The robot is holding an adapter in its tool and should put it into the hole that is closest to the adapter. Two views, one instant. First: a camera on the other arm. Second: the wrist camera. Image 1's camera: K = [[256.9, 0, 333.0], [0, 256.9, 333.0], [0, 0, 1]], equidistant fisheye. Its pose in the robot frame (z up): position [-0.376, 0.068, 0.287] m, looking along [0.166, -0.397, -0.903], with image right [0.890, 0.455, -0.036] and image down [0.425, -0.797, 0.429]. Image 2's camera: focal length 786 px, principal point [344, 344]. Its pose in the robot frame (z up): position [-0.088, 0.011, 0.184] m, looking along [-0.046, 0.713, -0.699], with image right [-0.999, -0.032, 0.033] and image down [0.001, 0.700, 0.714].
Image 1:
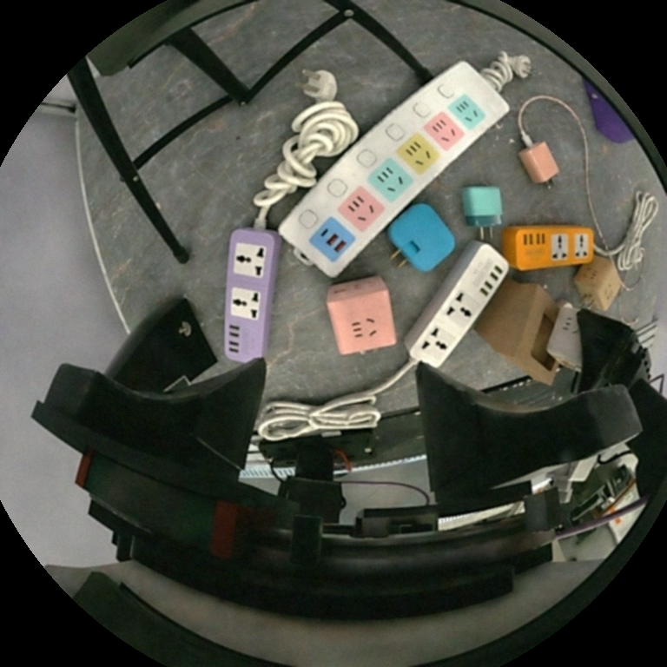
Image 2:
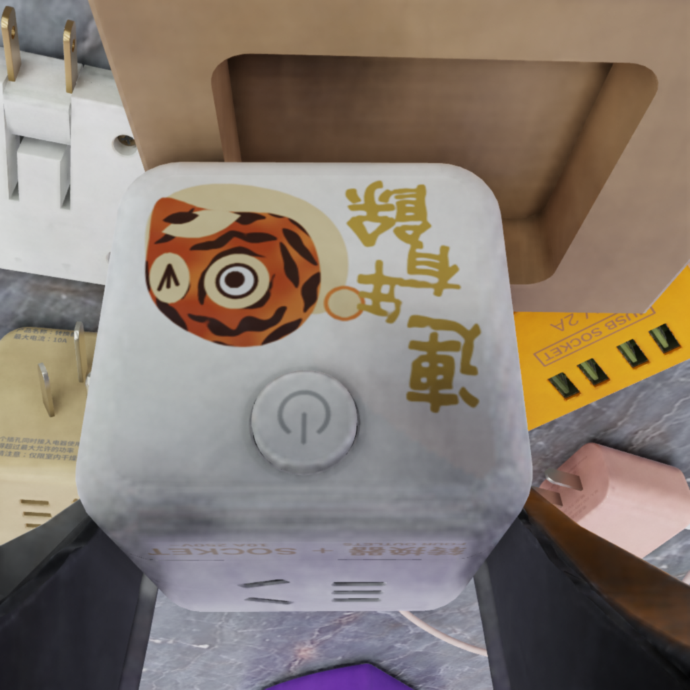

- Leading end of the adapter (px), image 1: [560, 336]
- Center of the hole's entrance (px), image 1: [549, 340]
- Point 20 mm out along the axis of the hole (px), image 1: [562, 343]
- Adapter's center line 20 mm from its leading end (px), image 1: [573, 339]
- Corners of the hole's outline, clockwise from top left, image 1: [545, 304], [566, 328], [550, 373], [529, 354]
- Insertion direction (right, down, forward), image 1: [-0.15, -0.13, 0.98]
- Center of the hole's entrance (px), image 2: [414, 194]
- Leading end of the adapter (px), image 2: [314, 257]
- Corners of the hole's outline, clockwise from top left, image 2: [205, 52], [673, 63], [547, 284], [245, 280]
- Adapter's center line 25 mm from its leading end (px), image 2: [312, 381]
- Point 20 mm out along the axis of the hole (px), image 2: [418, 300]
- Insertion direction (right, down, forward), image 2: [0.00, -0.92, 0.40]
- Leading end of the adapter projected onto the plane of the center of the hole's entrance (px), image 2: [314, 237]
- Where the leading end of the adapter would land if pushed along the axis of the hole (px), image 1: [558, 335]
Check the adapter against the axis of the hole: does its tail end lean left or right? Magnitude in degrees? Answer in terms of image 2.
Right, 1 deg
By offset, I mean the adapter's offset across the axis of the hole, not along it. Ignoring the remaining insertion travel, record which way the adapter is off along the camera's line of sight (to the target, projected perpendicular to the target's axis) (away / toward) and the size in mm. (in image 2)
Away, 13 mm
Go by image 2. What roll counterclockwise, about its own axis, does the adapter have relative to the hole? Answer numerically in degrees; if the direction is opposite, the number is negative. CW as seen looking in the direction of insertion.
1
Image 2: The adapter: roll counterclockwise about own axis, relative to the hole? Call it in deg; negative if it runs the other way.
1
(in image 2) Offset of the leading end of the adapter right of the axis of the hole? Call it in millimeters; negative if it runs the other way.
-18
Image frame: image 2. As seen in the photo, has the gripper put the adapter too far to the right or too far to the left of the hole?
It has put it too far to the left.
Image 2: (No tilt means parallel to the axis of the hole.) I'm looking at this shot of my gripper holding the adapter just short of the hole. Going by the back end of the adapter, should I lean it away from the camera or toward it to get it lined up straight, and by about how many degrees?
Away from the camera, 4°
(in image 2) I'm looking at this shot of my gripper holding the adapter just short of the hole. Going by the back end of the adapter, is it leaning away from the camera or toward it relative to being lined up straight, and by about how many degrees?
Toward the camera, 4°
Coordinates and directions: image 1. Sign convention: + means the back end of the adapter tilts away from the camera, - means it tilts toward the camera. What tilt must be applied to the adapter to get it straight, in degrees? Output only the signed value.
+2
